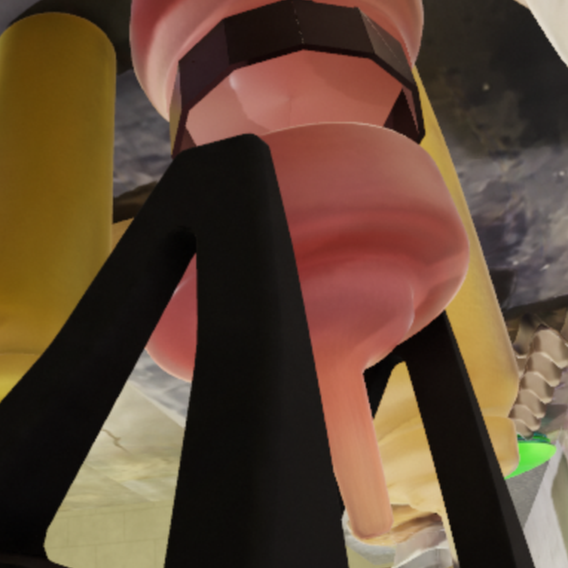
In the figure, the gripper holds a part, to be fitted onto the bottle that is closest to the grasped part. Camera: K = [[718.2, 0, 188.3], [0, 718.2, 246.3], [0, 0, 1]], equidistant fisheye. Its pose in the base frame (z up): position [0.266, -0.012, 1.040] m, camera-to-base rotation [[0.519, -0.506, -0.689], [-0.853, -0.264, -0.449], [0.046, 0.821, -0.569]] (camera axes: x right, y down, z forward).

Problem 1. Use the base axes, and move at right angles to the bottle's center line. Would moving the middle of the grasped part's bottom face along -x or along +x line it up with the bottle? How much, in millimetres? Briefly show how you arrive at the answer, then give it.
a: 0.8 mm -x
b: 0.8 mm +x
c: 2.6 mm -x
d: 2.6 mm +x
Move right ≈ 5.6 mm, along [0.70, -0.72, 0.00]
Move farther from the camera ≈ 1.8 mm, along [-0.72, -0.70, 0.00]
x: 5.6 × 0.7 + 1.8 × -0.72 = 2.6 mm
=> d

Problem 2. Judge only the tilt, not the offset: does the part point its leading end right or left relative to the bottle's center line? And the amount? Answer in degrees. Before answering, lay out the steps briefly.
Leading end at (286, 233)
50 mm back along its center line: (365, 510)
If it were straight, that would be at (325, 520)
The difference has a component of 41.6 px right
At about 7.07 px/mm, that's 41.6 / 7.07 = 5.9 mm
Its tail end leans asin(5.9 / 50) = 7° that way, so its leading end points left
=> left, 7°

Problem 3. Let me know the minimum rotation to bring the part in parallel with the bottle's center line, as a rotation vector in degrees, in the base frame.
[-4, -6, 0]

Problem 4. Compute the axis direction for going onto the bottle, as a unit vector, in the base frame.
[0.00, 0.00, -1.00]

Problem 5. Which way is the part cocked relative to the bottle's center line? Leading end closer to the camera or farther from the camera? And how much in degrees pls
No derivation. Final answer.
farther, 1°

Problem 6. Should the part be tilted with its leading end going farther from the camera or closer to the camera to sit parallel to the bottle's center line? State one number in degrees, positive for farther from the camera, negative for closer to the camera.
-1

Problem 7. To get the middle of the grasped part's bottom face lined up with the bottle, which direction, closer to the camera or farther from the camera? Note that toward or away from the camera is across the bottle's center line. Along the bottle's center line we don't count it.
farther

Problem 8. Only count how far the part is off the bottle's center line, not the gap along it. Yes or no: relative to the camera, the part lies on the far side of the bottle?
No
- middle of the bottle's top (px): (302, 144)
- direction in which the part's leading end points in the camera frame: [-0.15, -0.78, 0.60]
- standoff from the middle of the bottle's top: 21.4 mm
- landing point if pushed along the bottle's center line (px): (272, 143)
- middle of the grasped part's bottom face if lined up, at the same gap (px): (319, 234)
